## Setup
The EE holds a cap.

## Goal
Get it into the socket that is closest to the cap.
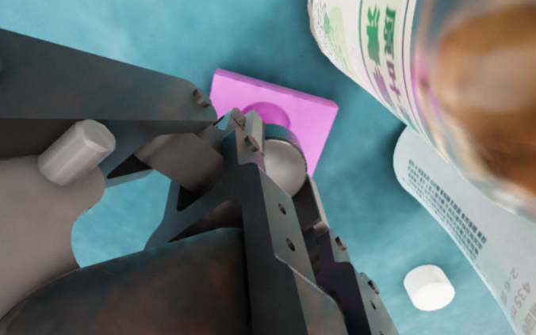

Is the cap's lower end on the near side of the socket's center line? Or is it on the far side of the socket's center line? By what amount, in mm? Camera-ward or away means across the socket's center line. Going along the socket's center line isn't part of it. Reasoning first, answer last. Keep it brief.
Leading end at [268, 155], socket at [263, 129]
Gap along the axis ≈ 39.3 mm
Pushed straight in, it lands at [268, 124]
Its miss has a component of 4.5 px to the near side
Scale that way ≈ 1.7 px/mm
Offset = 4.5 / 1.7 = 2.6 mm
=> near side, 2.6 mm

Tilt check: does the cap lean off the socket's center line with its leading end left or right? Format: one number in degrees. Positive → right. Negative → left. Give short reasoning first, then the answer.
Leading end at [268, 155]
10 mm back along its center line: [269, 165]
If it were straight, that would be at [269, 166]
The difference has a component of 0.7 px right
At about 2.42 px/mm, that's 0.7 / 2.42 = 0.3 mm
Its tail end leans asin(0.3 / 10) = 2° that way, so its leading end points left
=> -2

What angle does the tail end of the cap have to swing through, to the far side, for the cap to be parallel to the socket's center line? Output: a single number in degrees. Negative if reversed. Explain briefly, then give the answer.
If it were straight, the cap would be seen about 26° from end-on
It's seen about 24° from end-on
Its tail end leans 26 - 24 = 2° to the near side, so its leading end points to the far side
=> 2

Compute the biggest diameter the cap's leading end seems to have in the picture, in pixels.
68 px

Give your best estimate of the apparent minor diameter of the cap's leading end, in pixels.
62 px

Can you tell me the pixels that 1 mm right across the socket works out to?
1.8

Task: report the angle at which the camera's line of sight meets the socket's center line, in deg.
21 degrees

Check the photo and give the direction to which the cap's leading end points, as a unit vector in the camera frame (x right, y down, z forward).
[-0.07, -0.45, 0.89]
